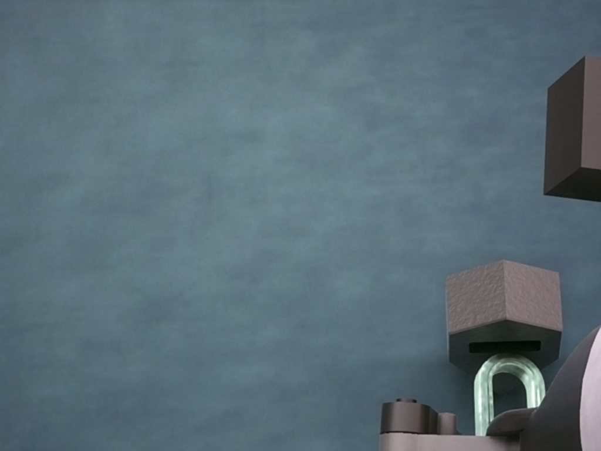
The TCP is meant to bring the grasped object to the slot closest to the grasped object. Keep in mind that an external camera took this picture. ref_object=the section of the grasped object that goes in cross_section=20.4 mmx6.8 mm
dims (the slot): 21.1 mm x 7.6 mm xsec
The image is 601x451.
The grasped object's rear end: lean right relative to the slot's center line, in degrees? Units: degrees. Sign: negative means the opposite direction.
-0.3

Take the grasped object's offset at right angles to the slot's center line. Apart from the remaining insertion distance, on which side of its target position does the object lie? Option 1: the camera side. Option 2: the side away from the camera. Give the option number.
2

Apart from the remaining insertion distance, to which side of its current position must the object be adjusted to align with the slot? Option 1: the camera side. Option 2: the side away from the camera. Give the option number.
1

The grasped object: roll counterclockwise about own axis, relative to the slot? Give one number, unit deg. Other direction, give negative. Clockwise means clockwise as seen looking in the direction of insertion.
-16.3

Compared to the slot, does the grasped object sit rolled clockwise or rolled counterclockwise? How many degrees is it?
16.3 degrees clockwise

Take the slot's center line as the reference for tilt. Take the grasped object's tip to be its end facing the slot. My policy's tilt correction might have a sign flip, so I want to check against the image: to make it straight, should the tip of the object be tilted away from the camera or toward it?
The tip should be tilted toward the camera.

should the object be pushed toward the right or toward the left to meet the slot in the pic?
toward the left

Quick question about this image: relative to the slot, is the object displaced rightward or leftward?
It's displaced rightward.

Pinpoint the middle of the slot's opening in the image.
(504, 346)

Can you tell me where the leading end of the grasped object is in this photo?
(507, 356)

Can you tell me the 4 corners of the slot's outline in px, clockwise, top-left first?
(468, 342), (541, 340), (540, 351), (468, 353)

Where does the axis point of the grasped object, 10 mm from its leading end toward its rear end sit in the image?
(509, 386)

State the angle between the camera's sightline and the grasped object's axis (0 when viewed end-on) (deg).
63.3

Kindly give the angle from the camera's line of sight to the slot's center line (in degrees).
65.3

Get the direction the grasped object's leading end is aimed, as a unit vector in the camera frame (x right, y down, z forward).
[0.00, -0.86, 0.50]

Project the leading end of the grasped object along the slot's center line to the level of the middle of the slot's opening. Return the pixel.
(507, 355)

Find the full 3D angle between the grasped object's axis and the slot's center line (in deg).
2.3
